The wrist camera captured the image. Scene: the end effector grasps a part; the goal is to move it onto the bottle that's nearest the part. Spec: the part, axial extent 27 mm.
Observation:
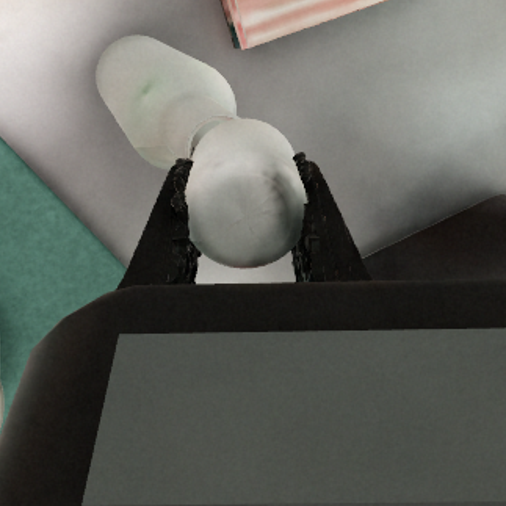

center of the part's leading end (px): (243, 169)
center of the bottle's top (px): (218, 148)
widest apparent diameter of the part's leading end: 106 px
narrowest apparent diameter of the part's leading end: 100 px
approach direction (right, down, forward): [-0.30, -0.22, 0.93]
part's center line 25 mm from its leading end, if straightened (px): (286, 207)
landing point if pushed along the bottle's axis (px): (218, 147)

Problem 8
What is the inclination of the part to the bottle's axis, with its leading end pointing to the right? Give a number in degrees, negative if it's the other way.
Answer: 18.1

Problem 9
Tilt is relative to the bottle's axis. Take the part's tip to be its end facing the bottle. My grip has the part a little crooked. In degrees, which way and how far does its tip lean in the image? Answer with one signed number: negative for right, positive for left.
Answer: -18.1°
